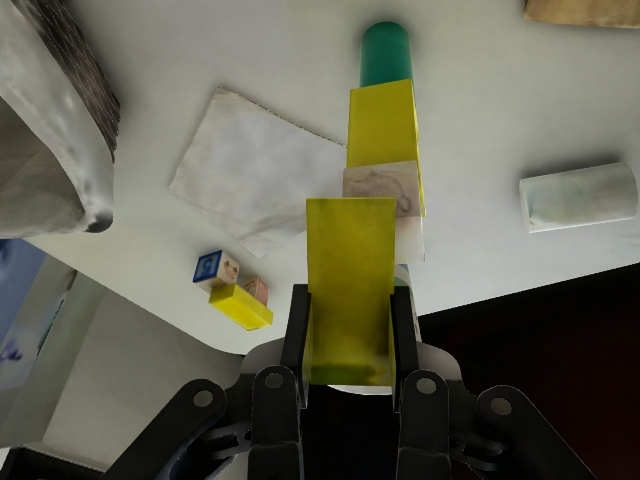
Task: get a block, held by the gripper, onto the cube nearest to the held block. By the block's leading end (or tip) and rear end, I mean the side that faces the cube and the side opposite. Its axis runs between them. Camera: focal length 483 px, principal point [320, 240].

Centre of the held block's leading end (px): [351, 267]
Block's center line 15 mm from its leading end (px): [350, 296]
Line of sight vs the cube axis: 52 degrees
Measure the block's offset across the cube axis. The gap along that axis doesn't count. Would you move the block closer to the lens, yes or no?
Yes
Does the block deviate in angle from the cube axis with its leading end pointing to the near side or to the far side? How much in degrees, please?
14 degrees to the far side
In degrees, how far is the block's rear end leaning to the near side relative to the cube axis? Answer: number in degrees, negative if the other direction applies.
+14
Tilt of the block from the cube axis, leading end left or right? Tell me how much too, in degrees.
1 degree left
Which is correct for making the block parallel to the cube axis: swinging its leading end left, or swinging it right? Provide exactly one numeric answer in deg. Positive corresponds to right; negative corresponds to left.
+1
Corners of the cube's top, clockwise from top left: [338, 222], [421, 214], [426, 263], [352, 268]
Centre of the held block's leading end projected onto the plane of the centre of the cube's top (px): [352, 245]
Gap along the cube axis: 10 mm
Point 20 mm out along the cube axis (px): [385, 289]
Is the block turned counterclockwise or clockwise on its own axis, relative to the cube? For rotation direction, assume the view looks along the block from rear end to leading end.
Clockwise
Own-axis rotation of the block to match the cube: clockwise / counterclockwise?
Counterclockwise
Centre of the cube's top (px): [384, 243]
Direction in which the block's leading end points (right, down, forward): [0.07, -0.61, 0.79]
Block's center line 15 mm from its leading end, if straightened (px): [350, 302]
